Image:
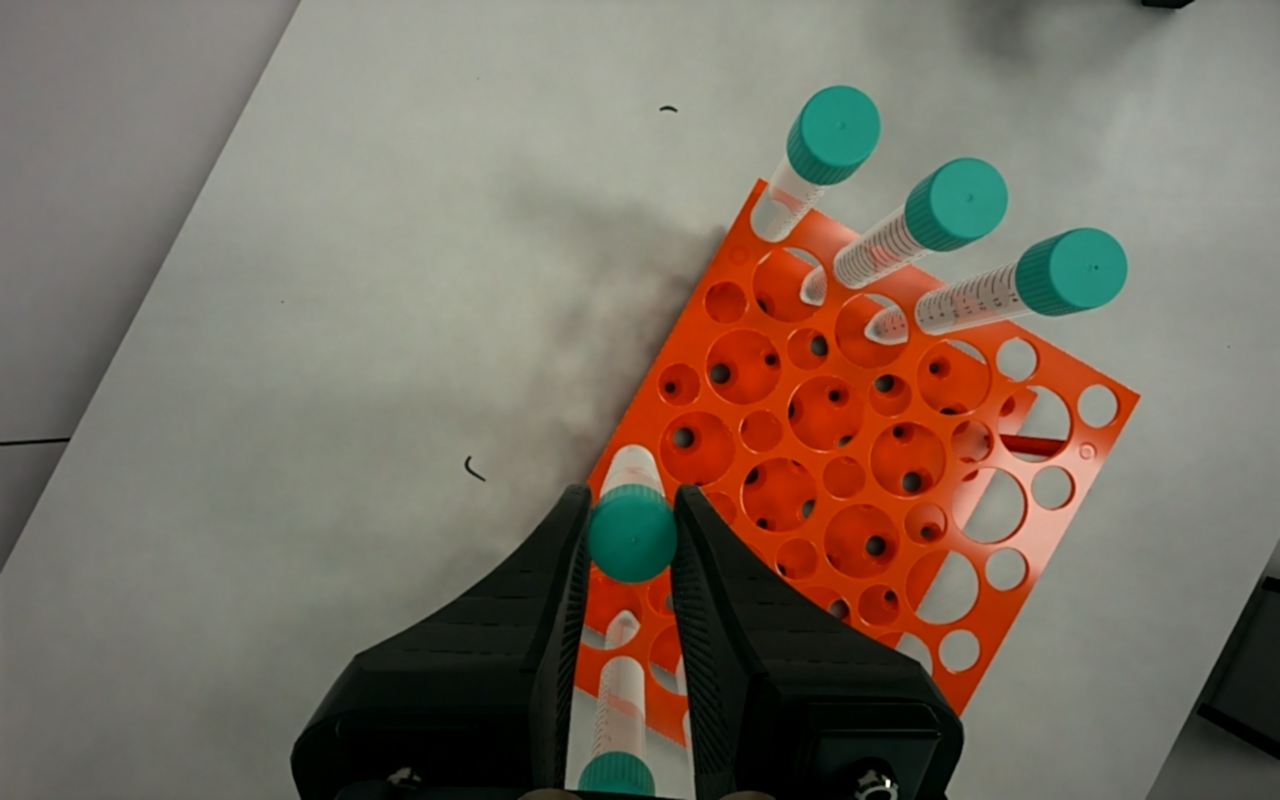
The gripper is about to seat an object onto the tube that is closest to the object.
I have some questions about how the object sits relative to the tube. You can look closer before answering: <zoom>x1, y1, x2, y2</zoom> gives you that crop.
<zoom>510, 390, 720, 600</zoom>
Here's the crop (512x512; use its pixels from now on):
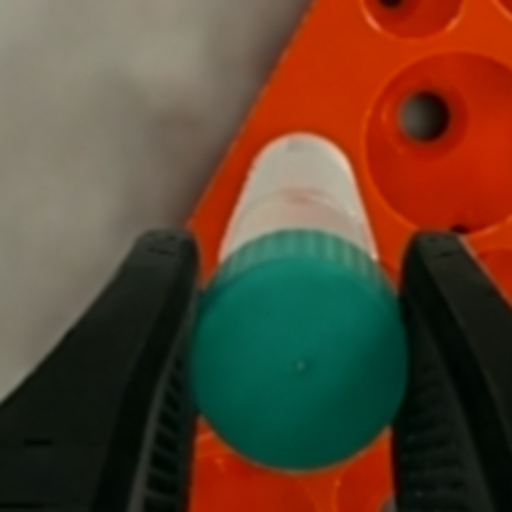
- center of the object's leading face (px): [299, 329]
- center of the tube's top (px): [298, 266]
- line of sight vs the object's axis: 19°
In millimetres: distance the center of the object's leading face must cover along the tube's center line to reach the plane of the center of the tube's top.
Can't tell exactly from nearly end-on: roughly 0 to 4 mm. A side view would settle it.
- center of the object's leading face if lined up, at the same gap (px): [298, 271]
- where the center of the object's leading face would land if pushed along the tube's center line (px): [299, 323]
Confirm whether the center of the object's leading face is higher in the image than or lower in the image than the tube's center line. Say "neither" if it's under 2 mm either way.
lower
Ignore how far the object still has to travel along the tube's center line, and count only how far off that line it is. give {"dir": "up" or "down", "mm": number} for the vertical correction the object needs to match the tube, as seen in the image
{"dir": "up", "mm": 6}
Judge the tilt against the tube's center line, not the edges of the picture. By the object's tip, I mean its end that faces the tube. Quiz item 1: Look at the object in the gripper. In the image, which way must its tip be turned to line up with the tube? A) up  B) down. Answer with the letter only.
B
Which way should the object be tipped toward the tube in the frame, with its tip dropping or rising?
dropping
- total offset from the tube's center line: 6 mm
